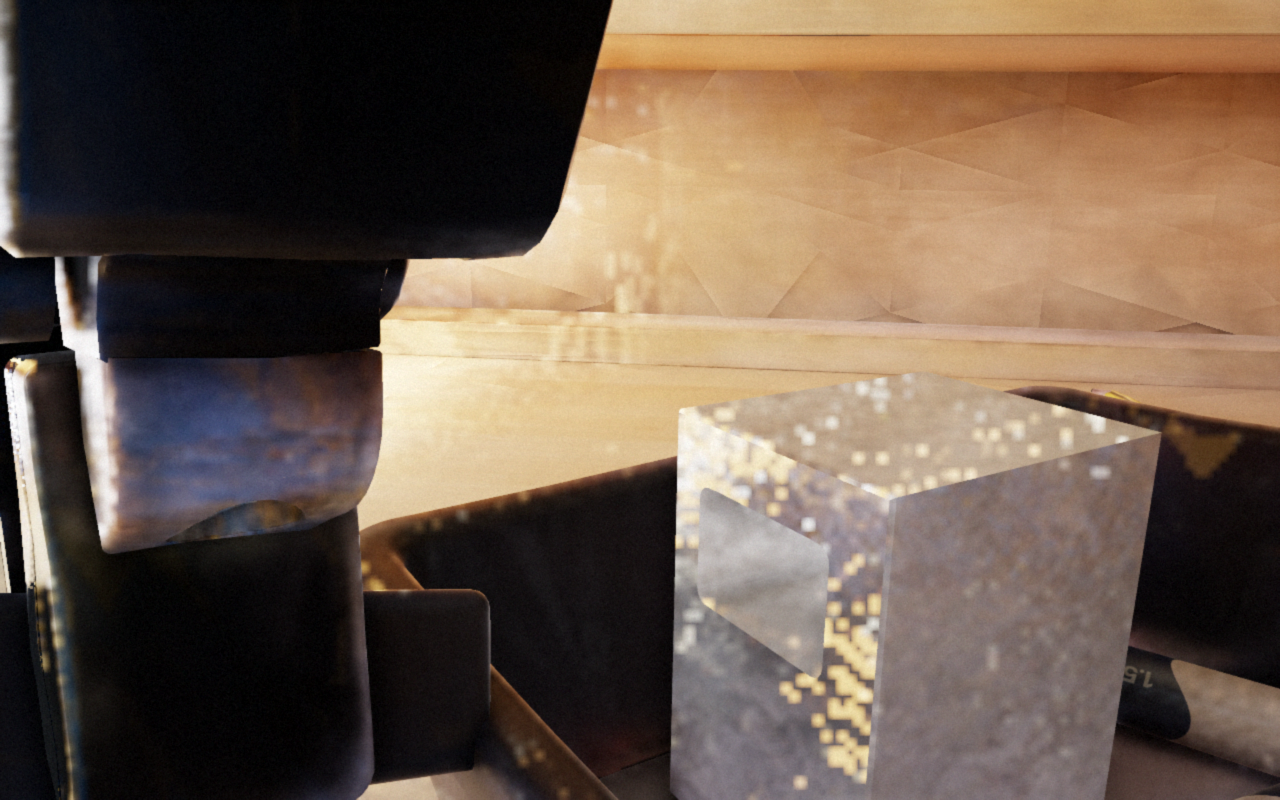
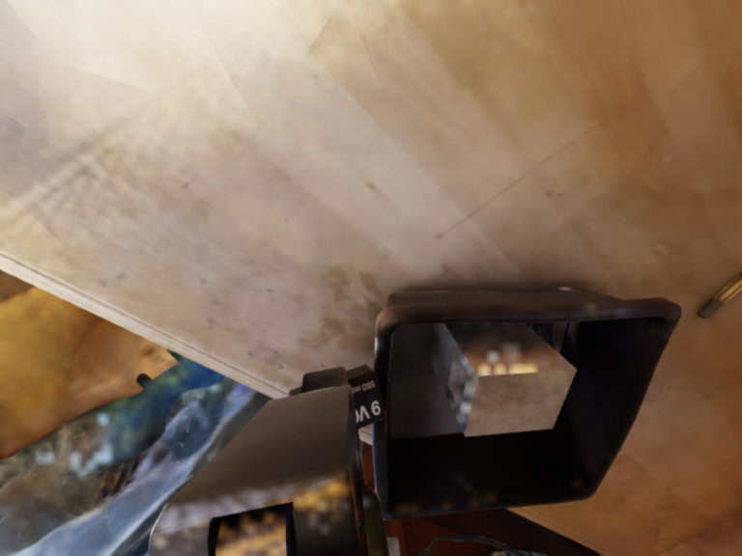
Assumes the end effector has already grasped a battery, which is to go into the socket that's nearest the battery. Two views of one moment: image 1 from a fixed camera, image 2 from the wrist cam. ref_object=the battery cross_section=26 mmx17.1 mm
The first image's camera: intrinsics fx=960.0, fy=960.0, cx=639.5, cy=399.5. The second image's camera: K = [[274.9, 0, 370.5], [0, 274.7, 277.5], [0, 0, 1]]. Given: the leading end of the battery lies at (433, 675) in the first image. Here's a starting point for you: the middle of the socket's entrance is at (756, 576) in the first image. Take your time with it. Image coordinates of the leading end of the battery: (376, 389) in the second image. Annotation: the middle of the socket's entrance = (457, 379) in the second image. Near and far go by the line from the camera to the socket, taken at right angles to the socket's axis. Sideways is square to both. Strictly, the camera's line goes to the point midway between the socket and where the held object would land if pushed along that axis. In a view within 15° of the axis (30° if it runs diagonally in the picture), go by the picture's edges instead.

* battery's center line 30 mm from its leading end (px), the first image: (123, 697)
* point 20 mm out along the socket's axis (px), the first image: (628, 611)
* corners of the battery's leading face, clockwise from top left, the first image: (380, 600), (497, 589), (498, 768), (377, 749)
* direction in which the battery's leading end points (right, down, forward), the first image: [0.76, 0.12, 0.64]
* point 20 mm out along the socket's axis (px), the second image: (422, 381)
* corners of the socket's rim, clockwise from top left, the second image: (454, 349), (467, 372), (460, 410), (448, 385)
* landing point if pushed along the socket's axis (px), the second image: (456, 383)
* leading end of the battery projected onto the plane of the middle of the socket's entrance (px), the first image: (769, 580)
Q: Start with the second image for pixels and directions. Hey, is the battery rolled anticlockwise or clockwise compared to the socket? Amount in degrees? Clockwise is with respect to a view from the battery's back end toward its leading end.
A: anticlockwise, 24°
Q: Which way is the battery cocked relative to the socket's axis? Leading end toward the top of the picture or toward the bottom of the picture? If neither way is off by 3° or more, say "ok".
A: up
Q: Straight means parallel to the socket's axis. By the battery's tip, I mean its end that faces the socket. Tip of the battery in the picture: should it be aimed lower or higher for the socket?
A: lower
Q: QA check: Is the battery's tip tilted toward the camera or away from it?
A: The tip is tilted 7° away from the camera.
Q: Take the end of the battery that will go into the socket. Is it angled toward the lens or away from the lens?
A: Away from the lens
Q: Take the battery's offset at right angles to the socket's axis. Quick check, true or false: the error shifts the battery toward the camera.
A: False
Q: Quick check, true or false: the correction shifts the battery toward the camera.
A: True
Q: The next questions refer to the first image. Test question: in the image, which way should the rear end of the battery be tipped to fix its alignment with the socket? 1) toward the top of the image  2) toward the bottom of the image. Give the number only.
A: 2
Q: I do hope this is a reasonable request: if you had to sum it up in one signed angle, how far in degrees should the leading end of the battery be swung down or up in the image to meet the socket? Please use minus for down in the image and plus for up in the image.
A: +10°
